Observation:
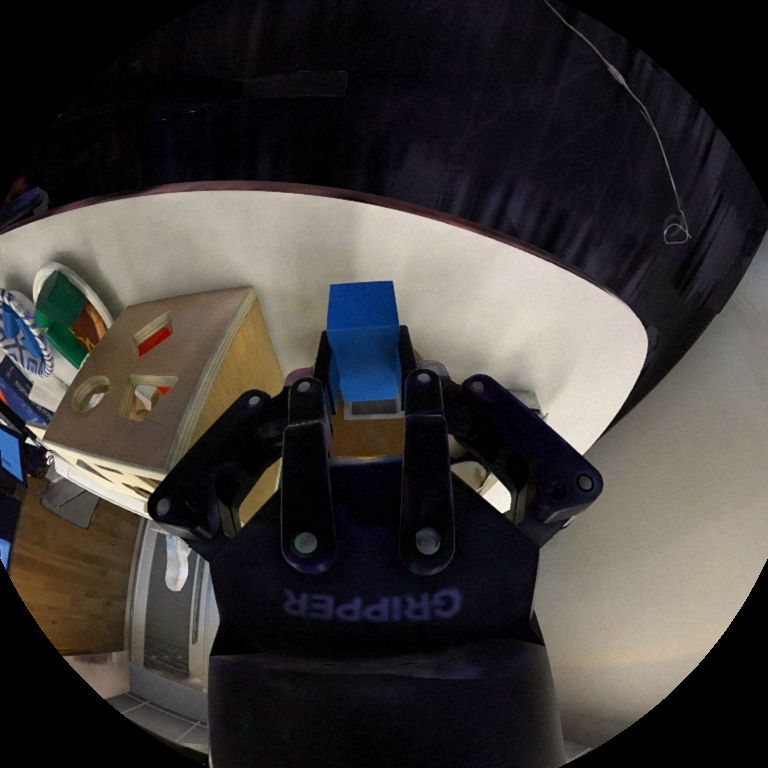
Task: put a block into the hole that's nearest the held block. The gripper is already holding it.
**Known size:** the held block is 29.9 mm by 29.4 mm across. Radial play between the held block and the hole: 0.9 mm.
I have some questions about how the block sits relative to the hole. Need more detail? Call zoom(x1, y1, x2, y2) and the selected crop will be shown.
zoom(270, 240, 460, 430)
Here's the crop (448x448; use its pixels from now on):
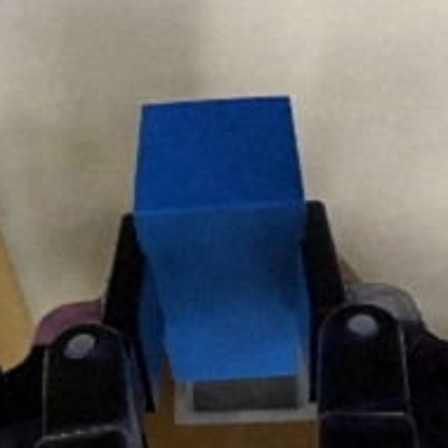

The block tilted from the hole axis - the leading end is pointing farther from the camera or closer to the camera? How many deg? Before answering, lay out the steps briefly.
Leading end at (232, 327)
50 mm back along its center line: (220, 185)
If it were straight, that would be at (224, 199)
The difference has a component of 14.1 px farther from the camera
At about 3.99 px/mm, that's 14.1 / 3.99 = 3.5 mm
Its tail end leans asin(3.5 / 50) = 4° that way, so its leading end points closer to the camera
So: 4 degrees closer

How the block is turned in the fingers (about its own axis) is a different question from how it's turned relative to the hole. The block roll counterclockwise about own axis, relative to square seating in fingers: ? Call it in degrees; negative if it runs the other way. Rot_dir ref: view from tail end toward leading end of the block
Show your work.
Across its leading end, its midline runs from (174, 330) to (291, 323)
Square in the fingers, that would run from (174, 330) to (291, 323)
So it's rolled about 0°
So: 0

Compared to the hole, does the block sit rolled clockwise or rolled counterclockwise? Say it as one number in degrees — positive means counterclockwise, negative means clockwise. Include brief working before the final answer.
Across its leading end, its midline runs from (174, 330) to (291, 323)
Matched to the hole, that would run from (174, 329) to (291, 324)
So it's rolled about 1° counterclockwise
So: +1

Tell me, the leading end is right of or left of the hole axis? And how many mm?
2.3 mm left

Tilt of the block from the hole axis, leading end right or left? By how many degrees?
1 degree right

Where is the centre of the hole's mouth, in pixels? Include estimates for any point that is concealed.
(243, 357)

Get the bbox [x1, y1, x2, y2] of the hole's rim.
[186, 306, 303, 413]

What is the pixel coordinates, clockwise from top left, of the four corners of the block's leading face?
(174, 283), (286, 276), (296, 375), (174, 383)

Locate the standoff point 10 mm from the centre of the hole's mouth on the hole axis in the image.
(242, 340)

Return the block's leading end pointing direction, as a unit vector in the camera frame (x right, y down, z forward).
[0.01, 0.53, 0.85]

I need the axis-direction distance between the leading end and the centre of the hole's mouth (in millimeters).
18.4

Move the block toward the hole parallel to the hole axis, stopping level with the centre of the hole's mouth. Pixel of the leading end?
(235, 359)
